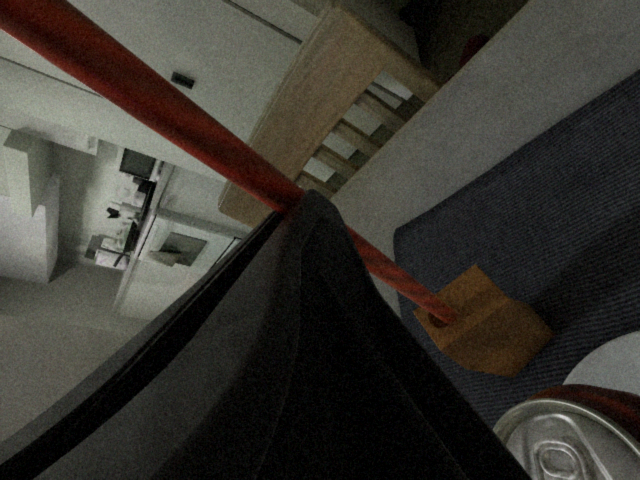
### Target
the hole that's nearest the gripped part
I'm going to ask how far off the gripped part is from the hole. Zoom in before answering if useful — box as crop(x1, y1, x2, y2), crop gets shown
crop(400, 250, 500, 350)
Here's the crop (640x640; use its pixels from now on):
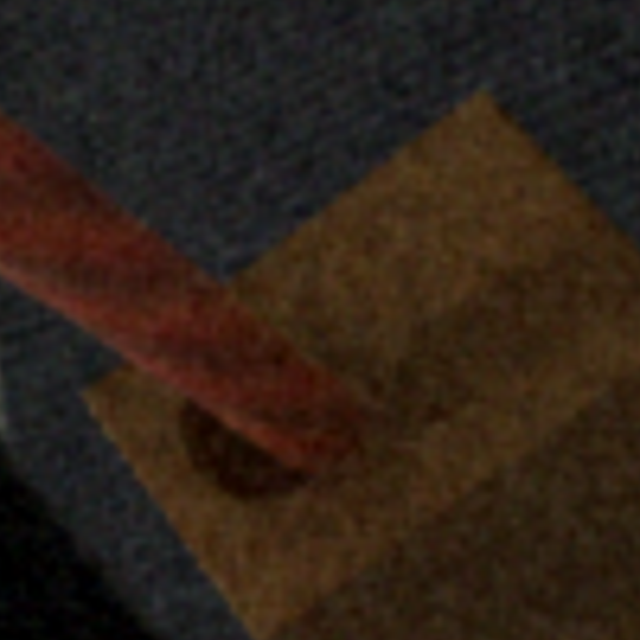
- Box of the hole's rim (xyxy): [181, 345, 340, 501]
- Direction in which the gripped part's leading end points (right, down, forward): [0.53, 0.35, 0.78]
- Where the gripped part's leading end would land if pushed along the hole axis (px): (325, 433)
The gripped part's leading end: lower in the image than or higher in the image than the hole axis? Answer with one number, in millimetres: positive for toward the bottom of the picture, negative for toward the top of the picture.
2.1
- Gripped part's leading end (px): (315, 423)
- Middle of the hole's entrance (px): (259, 422)
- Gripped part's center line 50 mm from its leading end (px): (126, 286)
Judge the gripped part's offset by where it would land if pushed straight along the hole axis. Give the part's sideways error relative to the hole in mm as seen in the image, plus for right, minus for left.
+5.5 mm
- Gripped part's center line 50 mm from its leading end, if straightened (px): (102, 219)
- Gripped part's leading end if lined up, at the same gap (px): (249, 412)
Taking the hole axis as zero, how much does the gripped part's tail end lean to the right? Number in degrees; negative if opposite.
1
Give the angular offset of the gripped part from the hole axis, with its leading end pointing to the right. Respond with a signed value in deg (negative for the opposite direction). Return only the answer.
-1
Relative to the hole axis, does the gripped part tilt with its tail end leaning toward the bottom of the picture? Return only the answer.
Yes
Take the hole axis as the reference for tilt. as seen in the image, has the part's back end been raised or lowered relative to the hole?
it's been lowered.
